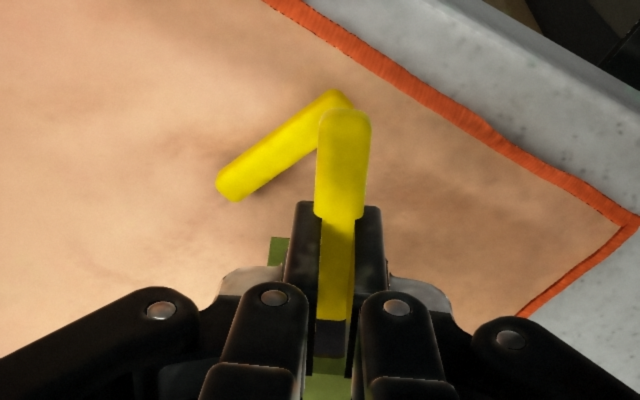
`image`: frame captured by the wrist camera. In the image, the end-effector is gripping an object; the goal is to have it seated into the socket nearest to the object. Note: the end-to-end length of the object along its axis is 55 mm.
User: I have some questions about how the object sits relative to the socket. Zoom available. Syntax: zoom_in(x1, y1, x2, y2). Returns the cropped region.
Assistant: zoom_in(230, 140, 490, 400)
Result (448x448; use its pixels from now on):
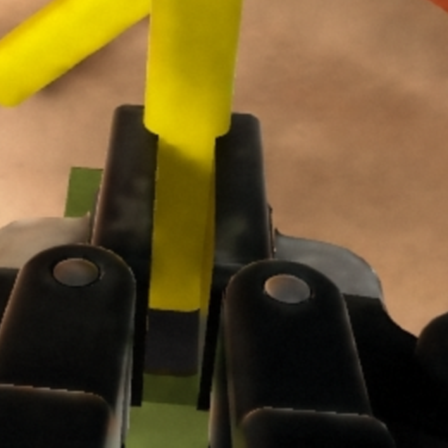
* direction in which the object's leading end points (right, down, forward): [-0.06, 0.86, 0.51]
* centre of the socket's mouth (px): (167, 335)
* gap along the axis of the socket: 13 mm
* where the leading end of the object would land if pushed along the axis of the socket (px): (168, 335)

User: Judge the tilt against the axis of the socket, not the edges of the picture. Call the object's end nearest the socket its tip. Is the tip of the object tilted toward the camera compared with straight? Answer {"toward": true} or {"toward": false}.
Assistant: {"toward": true}

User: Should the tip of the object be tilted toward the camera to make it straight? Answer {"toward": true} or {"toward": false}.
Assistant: {"toward": false}
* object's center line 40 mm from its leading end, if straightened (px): (186, 147)
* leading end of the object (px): (171, 298)

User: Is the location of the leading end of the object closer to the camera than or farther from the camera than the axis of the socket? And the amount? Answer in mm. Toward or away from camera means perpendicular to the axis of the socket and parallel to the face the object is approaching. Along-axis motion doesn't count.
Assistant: 0 mm
